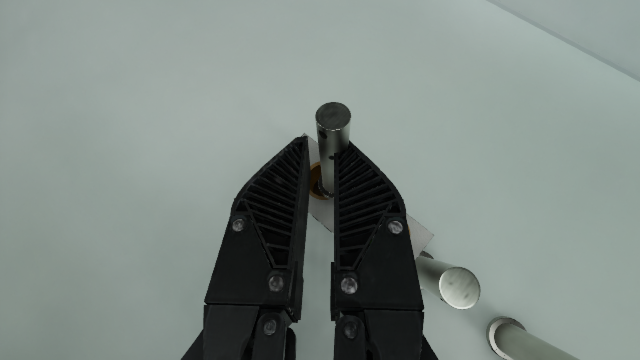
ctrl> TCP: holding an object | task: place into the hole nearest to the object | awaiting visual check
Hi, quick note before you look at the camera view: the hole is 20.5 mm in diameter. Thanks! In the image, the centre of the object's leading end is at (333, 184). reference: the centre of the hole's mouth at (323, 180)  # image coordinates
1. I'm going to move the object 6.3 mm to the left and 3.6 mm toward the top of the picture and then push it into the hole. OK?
Not yet. Swing the object's rear end 13.2° toward the bottom of the picture, pivoting on its lower end. Then make that move, and push it straight in.
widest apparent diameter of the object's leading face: 32 px
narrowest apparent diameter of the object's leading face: 29 px
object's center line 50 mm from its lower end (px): (333, 136)
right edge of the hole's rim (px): (340, 179)
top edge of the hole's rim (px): (323, 164)
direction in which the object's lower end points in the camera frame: [0.06, 0.42, 0.90]
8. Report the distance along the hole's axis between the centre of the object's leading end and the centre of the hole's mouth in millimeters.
Can't tell exactly when looking along the axis: about 1 to 18 mm. A side view would help.
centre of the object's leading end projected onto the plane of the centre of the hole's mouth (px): (334, 185)
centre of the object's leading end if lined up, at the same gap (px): (323, 178)
